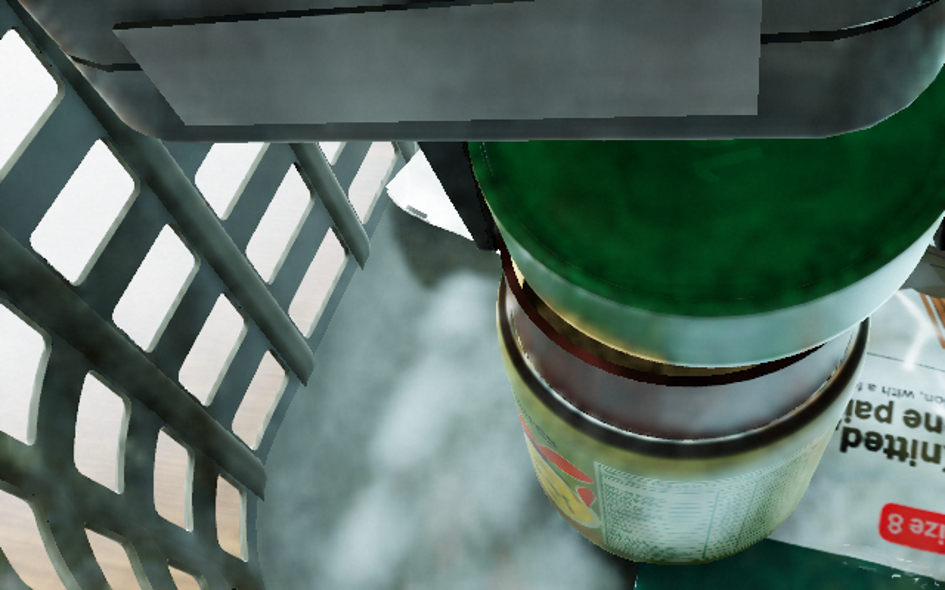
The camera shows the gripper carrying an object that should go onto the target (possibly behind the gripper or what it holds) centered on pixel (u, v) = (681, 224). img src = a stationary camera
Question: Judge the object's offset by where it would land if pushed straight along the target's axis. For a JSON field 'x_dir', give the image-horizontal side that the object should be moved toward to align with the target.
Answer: left

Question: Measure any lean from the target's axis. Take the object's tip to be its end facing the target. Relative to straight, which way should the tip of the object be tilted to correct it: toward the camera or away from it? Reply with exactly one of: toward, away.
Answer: toward

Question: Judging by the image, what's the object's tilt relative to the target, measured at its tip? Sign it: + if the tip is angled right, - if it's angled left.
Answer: 3°

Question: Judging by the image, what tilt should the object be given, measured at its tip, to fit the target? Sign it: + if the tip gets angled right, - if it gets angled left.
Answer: -3°

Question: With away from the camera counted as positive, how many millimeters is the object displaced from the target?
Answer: 4.7 mm

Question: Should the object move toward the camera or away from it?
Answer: toward

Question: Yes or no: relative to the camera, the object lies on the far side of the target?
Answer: Yes
